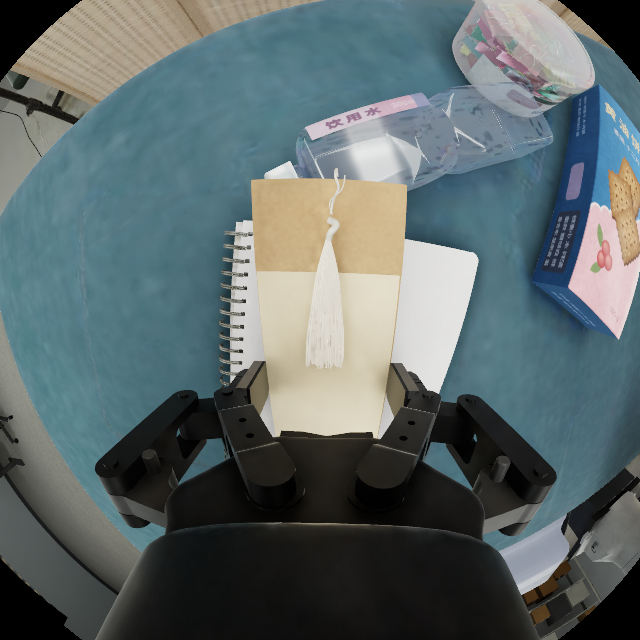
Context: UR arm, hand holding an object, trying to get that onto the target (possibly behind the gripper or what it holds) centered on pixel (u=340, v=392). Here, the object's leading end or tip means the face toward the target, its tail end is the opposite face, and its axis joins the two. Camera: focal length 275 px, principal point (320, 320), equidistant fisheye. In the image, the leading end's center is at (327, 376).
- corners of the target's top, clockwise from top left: (243, 214), (478, 254), (401, 500), (232, 479)
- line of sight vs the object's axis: 36.0°
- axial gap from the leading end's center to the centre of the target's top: 24.5 mm
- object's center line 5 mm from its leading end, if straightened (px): (327, 380)
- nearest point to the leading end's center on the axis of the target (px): (341, 411)
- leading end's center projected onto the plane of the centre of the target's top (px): (328, 360)

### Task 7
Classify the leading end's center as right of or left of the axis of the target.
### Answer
left

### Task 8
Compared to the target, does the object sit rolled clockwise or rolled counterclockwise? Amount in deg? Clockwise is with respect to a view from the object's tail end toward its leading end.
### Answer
7.8° counterclockwise

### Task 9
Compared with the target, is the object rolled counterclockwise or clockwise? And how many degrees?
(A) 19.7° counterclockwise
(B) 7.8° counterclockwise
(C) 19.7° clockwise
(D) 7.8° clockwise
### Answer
B

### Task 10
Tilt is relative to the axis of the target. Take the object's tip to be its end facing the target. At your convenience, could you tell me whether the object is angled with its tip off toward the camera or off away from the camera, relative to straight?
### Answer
Toward

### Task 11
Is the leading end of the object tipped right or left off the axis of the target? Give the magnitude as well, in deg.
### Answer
0.6° right

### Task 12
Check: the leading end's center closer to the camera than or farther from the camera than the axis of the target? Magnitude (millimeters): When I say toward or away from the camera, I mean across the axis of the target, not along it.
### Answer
23.7 mm closer

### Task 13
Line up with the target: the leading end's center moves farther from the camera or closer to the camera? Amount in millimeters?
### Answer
23.7 mm farther
